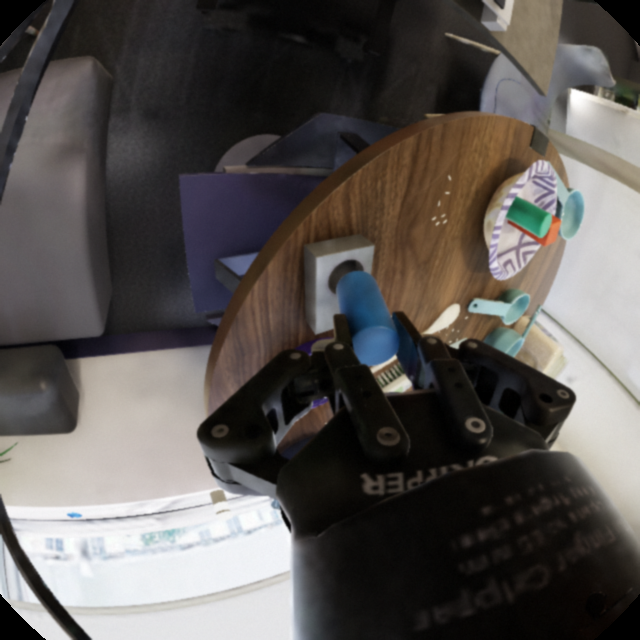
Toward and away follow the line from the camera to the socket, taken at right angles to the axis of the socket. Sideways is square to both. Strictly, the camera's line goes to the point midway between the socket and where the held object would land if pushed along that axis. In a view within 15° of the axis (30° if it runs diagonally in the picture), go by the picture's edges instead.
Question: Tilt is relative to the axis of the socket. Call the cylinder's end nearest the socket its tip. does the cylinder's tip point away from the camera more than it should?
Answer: yes
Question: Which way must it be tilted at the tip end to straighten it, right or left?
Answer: left
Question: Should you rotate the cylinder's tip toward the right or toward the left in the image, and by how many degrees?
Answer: Toward the left, 14°
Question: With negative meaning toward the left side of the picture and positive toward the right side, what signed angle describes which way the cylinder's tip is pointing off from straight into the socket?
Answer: +14°
